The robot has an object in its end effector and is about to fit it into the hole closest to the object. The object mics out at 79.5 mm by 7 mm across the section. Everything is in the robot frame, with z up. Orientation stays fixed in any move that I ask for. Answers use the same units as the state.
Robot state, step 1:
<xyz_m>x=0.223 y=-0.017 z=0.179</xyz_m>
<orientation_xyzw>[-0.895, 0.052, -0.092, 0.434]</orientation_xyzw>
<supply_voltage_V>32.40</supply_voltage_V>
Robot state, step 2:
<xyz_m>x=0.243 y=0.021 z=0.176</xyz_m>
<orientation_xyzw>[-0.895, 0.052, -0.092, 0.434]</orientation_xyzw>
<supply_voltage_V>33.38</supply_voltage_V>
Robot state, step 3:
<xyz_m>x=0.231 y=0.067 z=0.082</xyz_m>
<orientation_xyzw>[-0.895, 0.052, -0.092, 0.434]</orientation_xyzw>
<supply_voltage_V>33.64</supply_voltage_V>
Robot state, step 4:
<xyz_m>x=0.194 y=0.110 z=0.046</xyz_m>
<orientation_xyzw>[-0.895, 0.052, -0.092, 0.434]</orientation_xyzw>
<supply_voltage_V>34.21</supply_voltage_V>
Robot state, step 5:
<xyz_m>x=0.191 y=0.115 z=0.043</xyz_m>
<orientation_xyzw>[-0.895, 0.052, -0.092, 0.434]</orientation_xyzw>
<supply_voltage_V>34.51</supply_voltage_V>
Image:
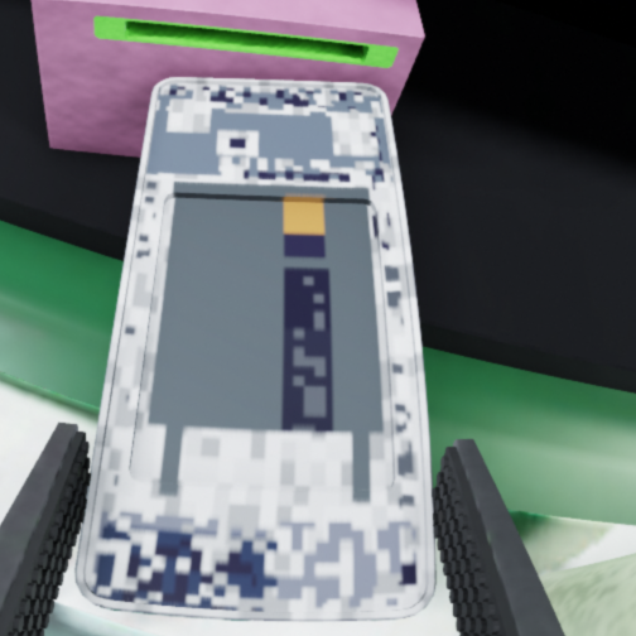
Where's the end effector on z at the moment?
0.043 m

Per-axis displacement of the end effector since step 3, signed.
x=-0.040 y=0.048 z=-0.039
